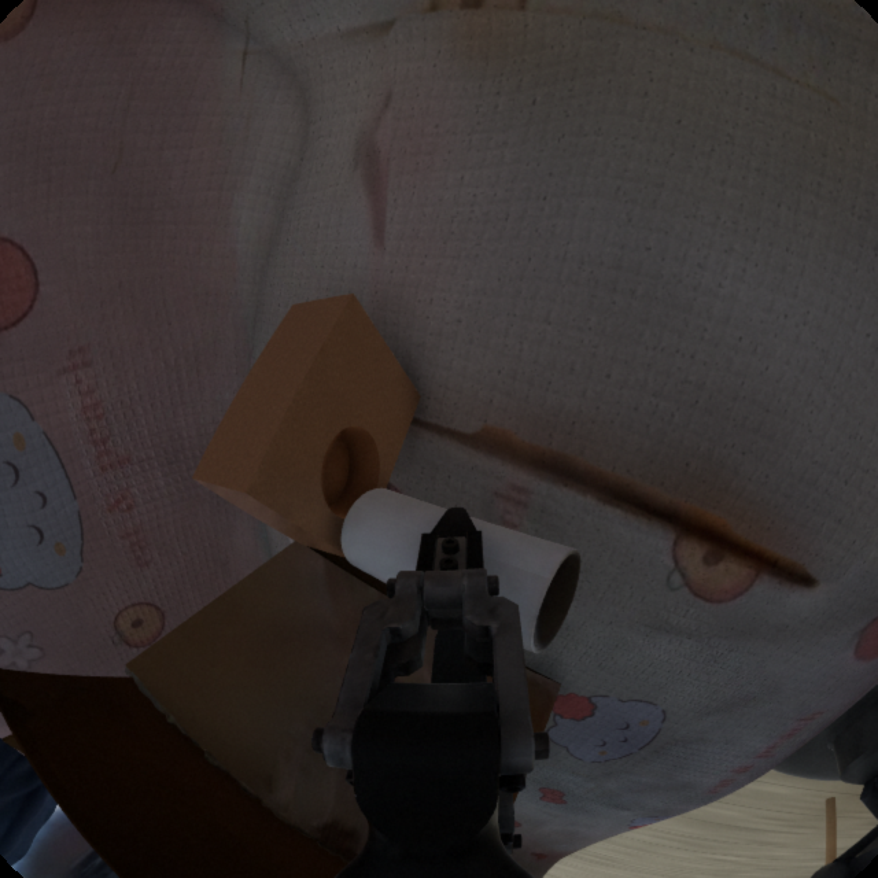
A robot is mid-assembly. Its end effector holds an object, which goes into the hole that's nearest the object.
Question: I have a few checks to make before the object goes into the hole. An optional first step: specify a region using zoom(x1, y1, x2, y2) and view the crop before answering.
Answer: zoom(200, 350, 610, 760)
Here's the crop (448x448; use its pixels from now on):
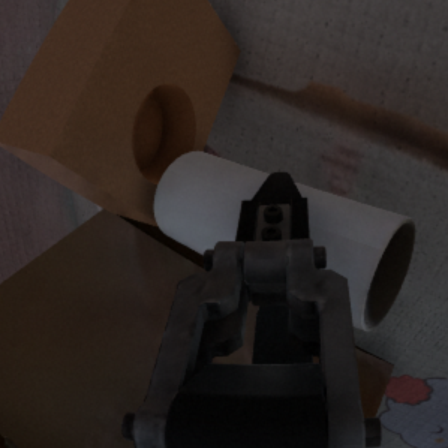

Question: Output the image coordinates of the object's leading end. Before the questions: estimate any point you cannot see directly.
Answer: (189, 195)

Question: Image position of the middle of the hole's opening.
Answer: (166, 134)

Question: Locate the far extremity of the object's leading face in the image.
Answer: (218, 199)

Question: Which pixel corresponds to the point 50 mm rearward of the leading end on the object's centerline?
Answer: (277, 233)

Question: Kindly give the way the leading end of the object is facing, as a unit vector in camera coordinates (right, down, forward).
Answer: [-0.78, -0.16, 0.61]

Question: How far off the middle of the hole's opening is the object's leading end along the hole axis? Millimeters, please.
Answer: 7.6 mm

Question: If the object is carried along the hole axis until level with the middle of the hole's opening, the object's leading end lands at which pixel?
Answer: (176, 192)

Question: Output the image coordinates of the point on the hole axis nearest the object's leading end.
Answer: (180, 136)

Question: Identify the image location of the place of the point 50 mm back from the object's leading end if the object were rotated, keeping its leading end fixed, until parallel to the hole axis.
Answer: (291, 216)

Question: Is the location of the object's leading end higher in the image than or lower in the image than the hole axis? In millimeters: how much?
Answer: Lower, 25.2 mm

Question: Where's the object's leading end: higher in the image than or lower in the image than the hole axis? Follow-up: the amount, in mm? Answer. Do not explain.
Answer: Lower, 25.2 mm

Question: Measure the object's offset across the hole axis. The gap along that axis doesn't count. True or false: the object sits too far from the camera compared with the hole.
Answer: True

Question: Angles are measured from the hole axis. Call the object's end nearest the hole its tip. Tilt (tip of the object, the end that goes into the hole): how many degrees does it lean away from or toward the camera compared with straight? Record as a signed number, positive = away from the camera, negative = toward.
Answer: 9.4°

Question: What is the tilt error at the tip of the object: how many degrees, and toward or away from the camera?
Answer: 9.4° away from the camera
